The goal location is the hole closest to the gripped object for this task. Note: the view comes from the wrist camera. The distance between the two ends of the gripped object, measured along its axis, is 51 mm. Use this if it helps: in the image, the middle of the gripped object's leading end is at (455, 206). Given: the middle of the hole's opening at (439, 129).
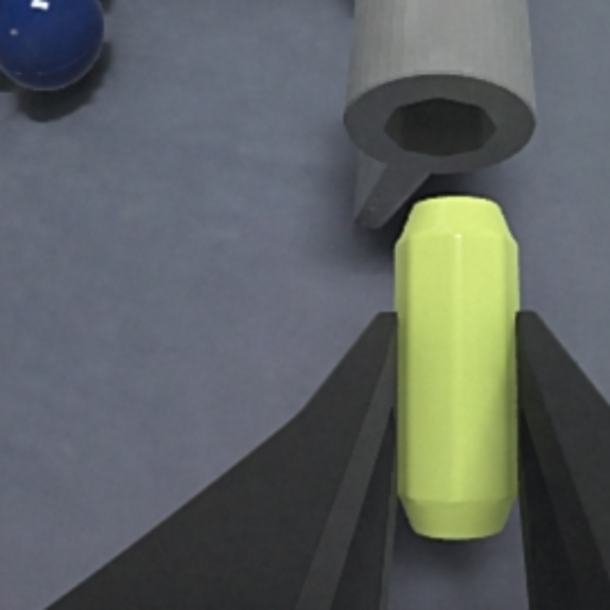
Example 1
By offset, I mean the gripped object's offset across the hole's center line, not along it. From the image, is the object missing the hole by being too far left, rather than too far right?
No

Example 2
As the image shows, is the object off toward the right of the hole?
Yes

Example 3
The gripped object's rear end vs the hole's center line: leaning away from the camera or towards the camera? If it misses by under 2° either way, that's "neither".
Away

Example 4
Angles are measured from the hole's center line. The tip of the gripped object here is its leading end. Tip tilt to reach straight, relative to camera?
12° away from the camera.

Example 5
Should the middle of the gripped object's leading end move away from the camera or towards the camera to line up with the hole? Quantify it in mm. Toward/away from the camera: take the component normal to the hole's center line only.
Away, 3.8 mm

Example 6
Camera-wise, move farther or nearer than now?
Farther
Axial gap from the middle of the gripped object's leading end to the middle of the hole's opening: 16.7 mm
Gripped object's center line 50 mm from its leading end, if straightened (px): (456, 529)
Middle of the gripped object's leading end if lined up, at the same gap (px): (439, 216)
